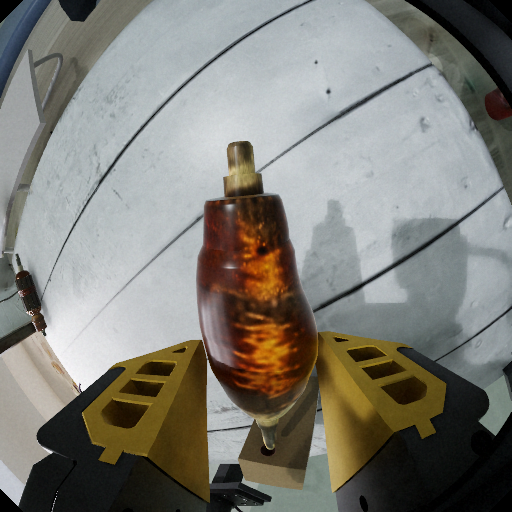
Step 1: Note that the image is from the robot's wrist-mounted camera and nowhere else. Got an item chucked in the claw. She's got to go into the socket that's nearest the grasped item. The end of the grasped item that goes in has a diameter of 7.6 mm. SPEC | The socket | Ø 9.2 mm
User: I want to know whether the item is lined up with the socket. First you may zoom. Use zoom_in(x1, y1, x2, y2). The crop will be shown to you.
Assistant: zoom_in(230, 380, 330, 480)
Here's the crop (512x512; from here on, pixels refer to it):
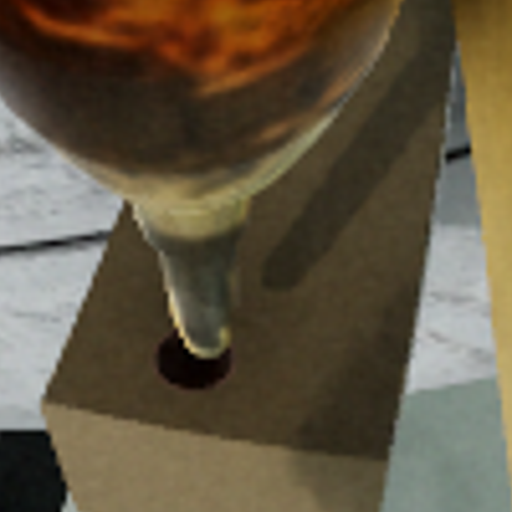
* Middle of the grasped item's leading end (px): (208, 339)
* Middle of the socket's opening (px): (194, 358)
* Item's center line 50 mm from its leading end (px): (174, 98)
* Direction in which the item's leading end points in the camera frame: [0.10, 0.95, 0.30]
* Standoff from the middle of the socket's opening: 4.6 mm
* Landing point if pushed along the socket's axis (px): (210, 356)
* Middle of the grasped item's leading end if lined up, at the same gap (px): (192, 341)

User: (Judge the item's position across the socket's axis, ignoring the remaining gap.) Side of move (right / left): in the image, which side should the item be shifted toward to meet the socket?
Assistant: Left

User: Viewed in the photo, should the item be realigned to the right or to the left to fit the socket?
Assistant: Left

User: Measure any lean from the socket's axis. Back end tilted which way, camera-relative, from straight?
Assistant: Toward the camera.

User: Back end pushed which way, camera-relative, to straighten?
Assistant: Away from the camera.
